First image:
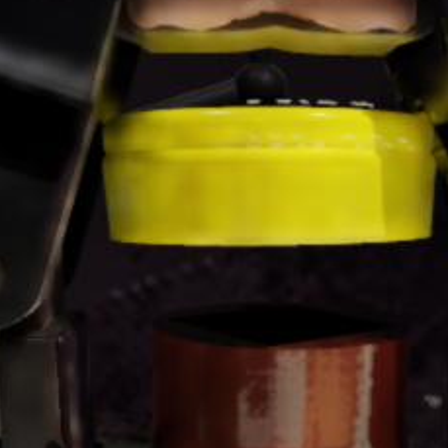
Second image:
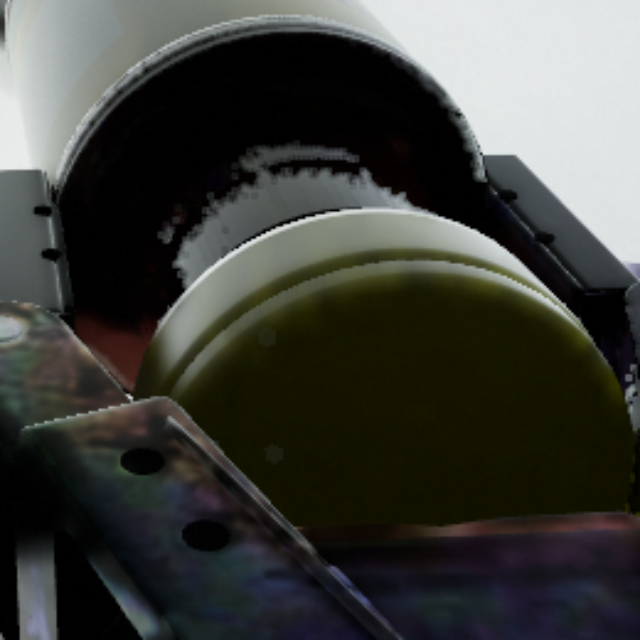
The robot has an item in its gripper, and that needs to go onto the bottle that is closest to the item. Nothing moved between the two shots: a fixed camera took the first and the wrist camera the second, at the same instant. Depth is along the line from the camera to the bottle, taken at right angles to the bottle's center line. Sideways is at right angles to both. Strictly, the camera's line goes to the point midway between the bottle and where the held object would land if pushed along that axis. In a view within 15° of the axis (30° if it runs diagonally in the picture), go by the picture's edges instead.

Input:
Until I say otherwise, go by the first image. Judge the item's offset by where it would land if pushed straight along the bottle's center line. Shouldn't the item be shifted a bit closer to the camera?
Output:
Yes
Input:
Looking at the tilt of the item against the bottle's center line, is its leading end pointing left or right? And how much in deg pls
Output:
2.0° right
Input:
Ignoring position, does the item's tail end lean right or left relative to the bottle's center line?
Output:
Left
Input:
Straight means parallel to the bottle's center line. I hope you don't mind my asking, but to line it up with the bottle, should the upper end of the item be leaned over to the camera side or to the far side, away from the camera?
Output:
Camera side
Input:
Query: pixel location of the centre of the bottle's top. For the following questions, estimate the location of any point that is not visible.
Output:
[282, 322]
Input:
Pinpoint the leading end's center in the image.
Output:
[272, 235]
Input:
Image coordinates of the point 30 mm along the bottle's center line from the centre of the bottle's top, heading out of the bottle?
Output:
[286, 75]
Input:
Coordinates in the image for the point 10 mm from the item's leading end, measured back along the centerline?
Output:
[271, 153]
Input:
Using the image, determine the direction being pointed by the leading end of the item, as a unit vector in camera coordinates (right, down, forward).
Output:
[0.01, 0.98, 0.18]
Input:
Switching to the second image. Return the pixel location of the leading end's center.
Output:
[350, 411]
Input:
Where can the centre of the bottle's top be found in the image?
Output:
[330, 358]
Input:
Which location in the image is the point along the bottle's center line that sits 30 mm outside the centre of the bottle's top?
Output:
[435, 564]
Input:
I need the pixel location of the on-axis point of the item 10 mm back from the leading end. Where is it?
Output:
[381, 475]
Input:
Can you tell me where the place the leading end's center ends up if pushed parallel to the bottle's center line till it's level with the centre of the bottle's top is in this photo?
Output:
[319, 347]
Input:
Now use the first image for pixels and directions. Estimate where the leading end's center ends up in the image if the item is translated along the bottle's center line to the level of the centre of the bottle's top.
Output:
[271, 320]
